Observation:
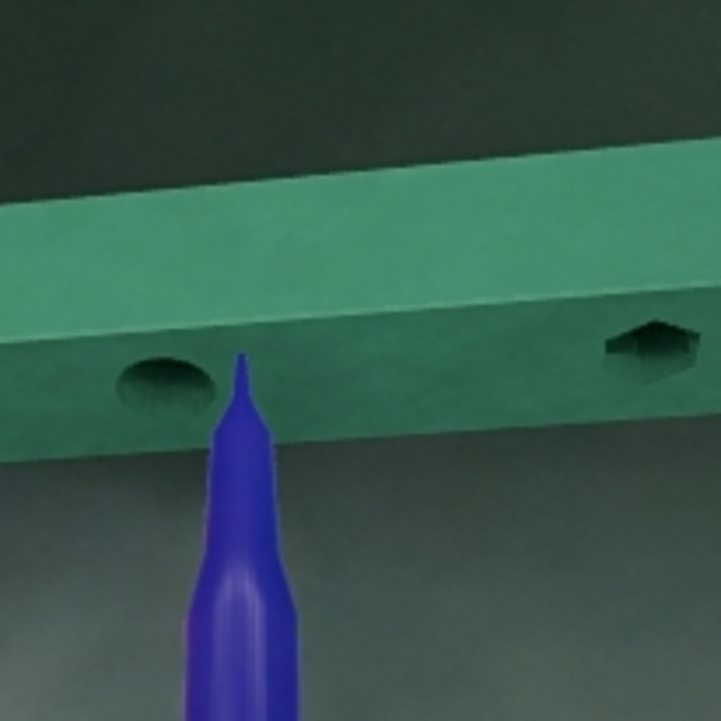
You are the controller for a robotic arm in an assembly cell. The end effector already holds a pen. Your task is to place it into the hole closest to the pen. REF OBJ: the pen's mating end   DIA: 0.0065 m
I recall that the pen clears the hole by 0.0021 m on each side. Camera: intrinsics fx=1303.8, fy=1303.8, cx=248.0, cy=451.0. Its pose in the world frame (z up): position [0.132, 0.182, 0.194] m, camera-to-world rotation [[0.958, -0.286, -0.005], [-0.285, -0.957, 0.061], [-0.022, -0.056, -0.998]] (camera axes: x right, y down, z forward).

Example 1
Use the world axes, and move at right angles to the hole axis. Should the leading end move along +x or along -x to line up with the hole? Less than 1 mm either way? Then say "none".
-x

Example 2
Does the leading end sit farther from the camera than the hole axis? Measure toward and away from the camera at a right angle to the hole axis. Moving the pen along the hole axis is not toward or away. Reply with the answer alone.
No

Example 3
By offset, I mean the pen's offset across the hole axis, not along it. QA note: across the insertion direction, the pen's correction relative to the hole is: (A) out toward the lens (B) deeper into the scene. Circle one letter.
B

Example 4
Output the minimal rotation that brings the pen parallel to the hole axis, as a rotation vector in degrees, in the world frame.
[-12, 3, -1]

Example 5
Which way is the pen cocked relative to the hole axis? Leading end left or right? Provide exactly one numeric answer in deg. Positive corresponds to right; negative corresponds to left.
-2

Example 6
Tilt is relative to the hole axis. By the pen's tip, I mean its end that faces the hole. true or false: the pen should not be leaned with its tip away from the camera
false

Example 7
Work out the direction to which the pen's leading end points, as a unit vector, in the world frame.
[0.26, 0.91, -0.33]
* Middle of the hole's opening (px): (165, 389)
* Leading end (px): (241, 354)
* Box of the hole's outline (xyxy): [115, 357, 216, 419]
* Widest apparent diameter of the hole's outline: 101 px
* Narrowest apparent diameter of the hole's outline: 61 px
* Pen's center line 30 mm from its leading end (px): (241, 651)
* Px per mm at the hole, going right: 9.3
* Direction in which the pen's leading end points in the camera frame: [0.00, -0.92, 0.39]
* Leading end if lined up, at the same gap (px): (164, 416)
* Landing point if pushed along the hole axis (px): (242, 327)
